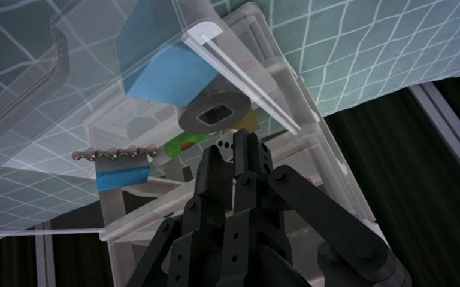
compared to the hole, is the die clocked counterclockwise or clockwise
counterclockwise
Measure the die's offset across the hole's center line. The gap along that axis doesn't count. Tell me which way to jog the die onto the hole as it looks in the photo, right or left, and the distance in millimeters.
Left, 4.0 millimeters
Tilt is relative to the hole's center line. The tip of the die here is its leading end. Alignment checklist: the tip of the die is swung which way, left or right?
left
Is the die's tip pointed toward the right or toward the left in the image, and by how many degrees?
Toward the left, 6°
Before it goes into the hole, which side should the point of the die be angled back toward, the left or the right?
It should be angled back toward the right.
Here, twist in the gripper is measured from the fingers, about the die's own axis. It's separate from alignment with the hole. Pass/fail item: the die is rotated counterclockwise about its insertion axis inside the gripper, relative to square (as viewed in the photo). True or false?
True
